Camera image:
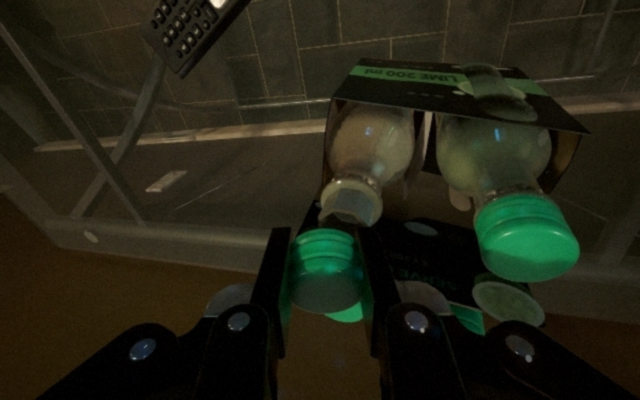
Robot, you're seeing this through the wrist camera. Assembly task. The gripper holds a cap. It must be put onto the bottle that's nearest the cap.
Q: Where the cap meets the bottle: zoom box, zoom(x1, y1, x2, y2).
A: zoom(270, 180, 420, 330)
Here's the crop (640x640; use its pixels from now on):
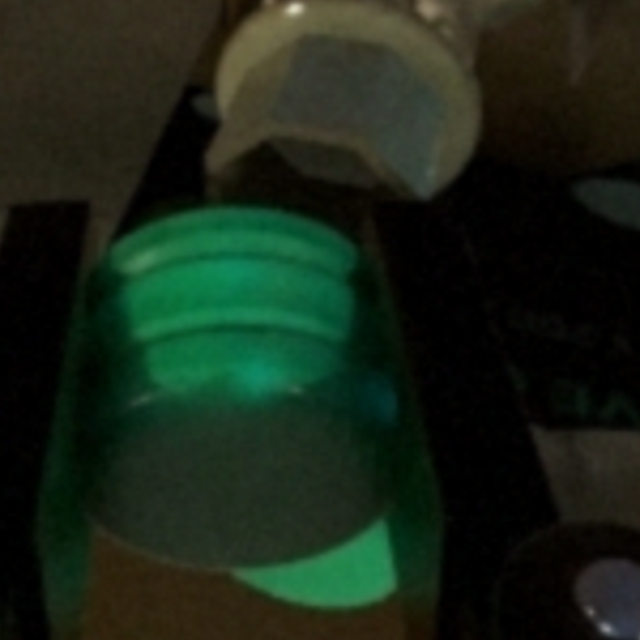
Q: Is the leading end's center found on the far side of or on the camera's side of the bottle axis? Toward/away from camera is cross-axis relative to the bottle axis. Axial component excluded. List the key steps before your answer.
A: Leading end at (232, 310), bottle at (309, 211)
Gap along the axis ≈ 10.9 mm
Pushed straight on, it lands at (264, 222)
Its miss has a component of 25.0 px away from the camera
Scale that way ≈ 7.79 px/mm
Offset = 25.0 / 7.79 = 3.2 mm
Final answer: far side
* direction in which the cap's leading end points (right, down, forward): [0.01, -0.64, 0.77]
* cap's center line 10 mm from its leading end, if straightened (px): (198, 404)
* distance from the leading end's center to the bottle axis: 4.8 mm
